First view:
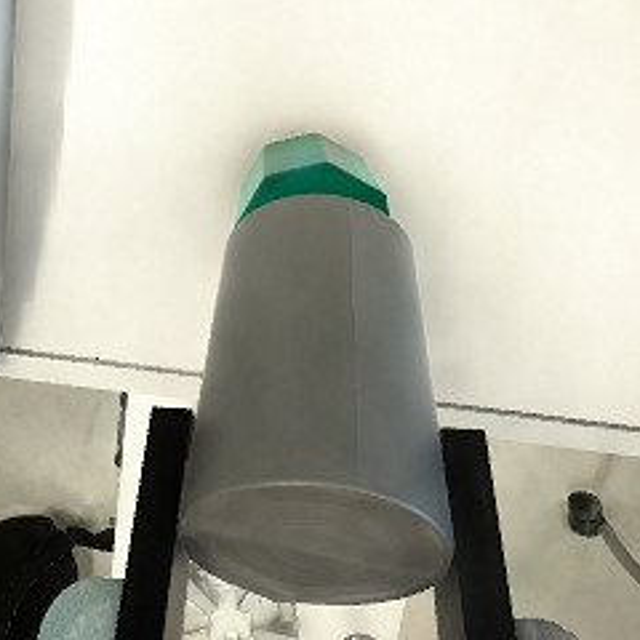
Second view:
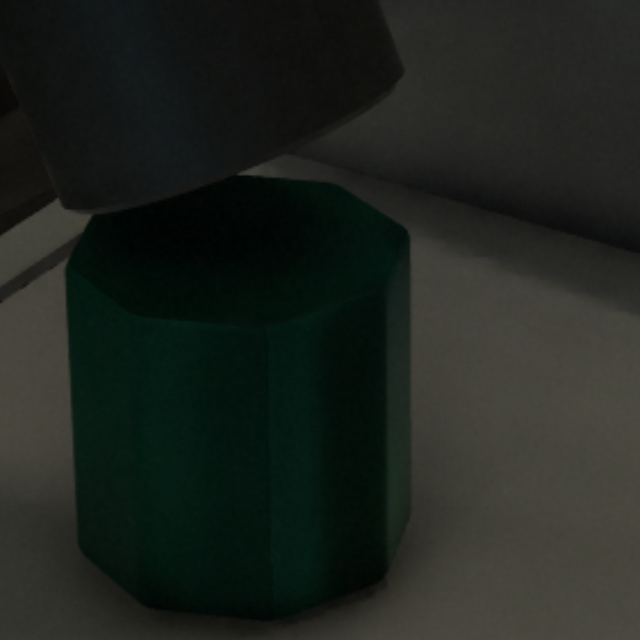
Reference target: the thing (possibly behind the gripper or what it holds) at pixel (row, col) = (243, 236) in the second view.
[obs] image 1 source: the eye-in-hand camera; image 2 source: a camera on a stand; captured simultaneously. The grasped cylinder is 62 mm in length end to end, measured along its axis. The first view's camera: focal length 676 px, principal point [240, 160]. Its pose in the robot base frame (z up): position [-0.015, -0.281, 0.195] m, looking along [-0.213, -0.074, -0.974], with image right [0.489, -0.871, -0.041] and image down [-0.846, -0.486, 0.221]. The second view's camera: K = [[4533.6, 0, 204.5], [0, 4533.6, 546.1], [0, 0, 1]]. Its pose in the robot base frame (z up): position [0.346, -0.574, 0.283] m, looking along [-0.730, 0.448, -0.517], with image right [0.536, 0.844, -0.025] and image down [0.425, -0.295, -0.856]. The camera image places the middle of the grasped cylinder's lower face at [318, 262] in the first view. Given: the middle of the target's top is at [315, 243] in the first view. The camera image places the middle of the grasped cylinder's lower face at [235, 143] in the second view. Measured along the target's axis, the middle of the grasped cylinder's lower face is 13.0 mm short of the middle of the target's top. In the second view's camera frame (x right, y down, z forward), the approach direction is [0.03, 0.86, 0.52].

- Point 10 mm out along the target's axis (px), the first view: [318, 258]
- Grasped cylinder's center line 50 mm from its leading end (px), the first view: [313, 478]
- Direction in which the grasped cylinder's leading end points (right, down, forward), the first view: [0.11, -0.62, 0.78]
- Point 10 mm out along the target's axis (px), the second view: [234, 167]
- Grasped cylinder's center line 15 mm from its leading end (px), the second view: [188, 24]
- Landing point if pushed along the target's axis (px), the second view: [237, 243]
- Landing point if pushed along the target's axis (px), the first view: [314, 243]
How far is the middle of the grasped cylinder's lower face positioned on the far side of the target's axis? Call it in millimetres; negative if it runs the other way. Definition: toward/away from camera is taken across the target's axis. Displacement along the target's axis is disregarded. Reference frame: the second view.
0.1
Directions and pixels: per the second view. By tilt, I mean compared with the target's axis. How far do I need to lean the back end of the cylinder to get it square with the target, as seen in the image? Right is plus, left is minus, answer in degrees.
20°
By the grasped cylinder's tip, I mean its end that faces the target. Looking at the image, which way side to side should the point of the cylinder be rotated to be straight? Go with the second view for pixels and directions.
Left
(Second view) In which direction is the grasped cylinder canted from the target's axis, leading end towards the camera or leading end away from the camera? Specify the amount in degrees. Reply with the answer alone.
Towards, 16 degrees
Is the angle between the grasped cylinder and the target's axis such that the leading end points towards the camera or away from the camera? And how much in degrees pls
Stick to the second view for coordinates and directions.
Towards, 16 degrees
